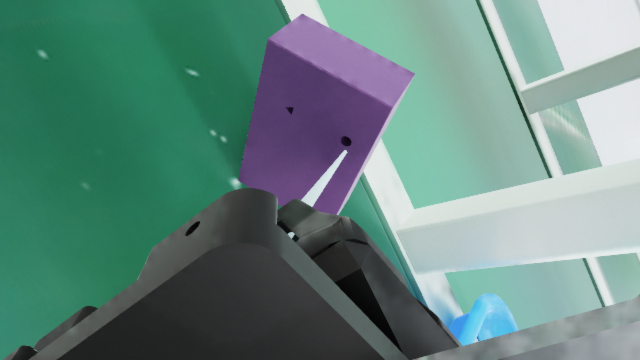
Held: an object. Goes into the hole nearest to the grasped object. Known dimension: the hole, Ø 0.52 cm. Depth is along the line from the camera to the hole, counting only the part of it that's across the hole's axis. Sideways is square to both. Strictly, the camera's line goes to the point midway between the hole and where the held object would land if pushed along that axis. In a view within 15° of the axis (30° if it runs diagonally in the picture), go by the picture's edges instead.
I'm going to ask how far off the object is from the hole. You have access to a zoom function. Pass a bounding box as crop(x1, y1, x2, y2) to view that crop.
crop(290, 90, 410, 210)
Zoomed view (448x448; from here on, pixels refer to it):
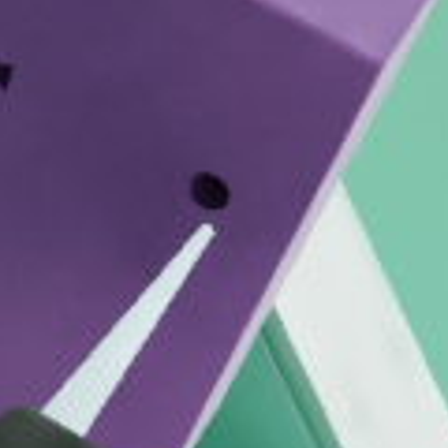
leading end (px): (208, 229)
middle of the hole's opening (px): (208, 191)
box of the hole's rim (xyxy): [188, 172, 229, 210]
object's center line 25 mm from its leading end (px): (83, 396)
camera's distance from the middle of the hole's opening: 18.8 cm
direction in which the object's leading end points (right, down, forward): [0.54, -0.72, 0.45]
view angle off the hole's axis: 41 degrees
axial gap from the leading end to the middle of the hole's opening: 10.3 mm
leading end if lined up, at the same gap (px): (172, 241)
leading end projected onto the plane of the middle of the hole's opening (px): (243, 179)

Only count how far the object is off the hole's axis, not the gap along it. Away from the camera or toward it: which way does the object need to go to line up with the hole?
away

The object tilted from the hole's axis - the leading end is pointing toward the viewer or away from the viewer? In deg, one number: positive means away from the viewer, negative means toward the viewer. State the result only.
-16

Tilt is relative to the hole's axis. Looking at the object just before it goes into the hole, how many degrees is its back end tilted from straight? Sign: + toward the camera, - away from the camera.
-16°
